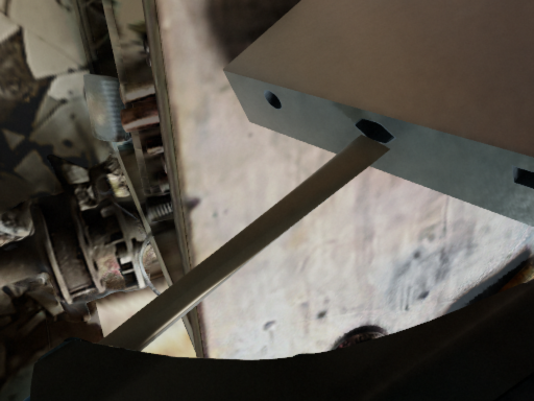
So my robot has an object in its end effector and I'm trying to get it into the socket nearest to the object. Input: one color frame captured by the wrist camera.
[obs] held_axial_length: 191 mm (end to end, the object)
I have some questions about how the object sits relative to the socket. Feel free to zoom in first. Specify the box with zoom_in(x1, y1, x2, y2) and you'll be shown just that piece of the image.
zoom_in(250, 90, 420, 260)
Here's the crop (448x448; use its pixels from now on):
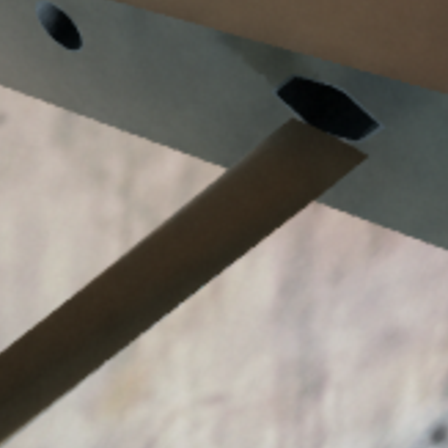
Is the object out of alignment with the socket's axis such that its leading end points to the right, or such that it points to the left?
right
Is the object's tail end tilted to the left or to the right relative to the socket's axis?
left
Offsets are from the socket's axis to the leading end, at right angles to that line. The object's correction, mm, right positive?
-2.5 mm
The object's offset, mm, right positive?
2.5 mm
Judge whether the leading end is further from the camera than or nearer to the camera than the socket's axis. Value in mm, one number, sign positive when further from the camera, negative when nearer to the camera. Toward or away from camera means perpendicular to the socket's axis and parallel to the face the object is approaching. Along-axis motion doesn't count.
+0.1
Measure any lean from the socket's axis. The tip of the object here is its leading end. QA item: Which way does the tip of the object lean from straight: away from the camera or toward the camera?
The tip leans 4° toward the camera.
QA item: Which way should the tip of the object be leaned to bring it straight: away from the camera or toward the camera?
The tip should be leaned 4° away from the camera.
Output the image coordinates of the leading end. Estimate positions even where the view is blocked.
[329, 136]
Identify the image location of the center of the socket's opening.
[326, 109]
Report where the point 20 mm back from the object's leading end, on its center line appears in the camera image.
[203, 237]
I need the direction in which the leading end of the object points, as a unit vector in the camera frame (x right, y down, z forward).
[0.77, -0.60, 0.22]
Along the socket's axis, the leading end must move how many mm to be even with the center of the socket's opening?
2.3 mm
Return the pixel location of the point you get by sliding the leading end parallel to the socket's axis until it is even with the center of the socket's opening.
[341, 123]
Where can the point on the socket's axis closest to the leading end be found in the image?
[314, 121]
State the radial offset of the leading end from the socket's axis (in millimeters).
2.5
